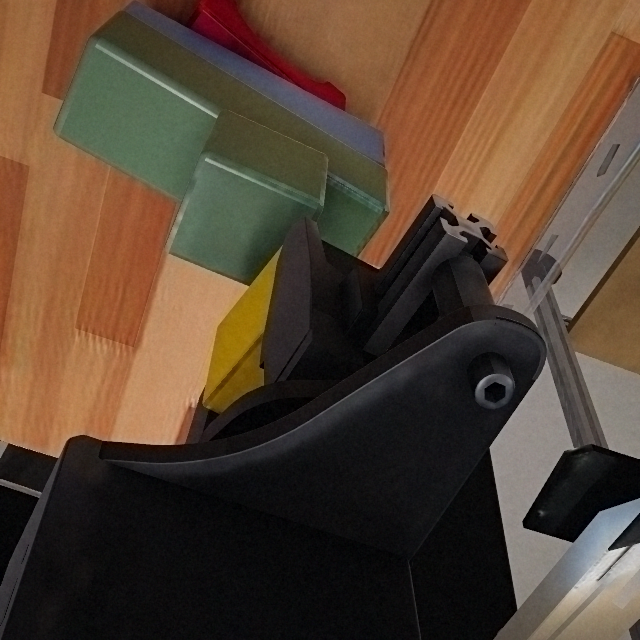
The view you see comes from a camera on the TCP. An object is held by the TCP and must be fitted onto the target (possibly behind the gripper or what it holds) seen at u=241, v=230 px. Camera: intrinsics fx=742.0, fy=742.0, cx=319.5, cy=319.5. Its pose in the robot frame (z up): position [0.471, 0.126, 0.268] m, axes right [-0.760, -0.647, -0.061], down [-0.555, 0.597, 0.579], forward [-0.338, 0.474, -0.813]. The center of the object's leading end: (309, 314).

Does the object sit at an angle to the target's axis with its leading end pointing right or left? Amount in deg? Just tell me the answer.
left, 3.2°

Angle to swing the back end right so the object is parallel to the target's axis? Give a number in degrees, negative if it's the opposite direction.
-3.2

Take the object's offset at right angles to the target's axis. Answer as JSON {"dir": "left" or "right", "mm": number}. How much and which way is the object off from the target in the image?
{"dir": "right", "mm": 19}

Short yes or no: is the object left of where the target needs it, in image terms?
No

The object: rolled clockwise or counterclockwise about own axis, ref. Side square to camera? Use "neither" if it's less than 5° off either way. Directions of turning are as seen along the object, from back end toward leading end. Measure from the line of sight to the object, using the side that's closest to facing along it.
clockwise

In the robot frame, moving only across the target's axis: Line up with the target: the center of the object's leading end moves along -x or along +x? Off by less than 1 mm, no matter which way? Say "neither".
+x

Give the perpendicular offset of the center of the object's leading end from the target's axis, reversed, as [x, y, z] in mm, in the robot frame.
[19.3, 3.5, 0.0]
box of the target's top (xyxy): [160, 150, 326, 301]

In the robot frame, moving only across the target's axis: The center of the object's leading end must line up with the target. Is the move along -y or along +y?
+y

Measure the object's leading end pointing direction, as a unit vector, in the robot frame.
[0.04, 0.05, -1.00]

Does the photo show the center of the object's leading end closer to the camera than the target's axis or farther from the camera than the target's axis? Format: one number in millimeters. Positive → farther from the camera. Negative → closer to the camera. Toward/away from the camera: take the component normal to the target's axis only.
6

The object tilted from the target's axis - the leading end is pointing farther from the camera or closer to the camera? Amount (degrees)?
farther, 1.2°
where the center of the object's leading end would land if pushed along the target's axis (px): (314, 269)
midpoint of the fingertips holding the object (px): (294, 319)

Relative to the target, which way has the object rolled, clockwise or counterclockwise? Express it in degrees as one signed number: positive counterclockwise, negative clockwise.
-11.6
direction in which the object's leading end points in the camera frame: [0.00, -0.57, 0.82]
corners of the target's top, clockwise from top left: (199, 150), (326, 206), (277, 301), (160, 253)
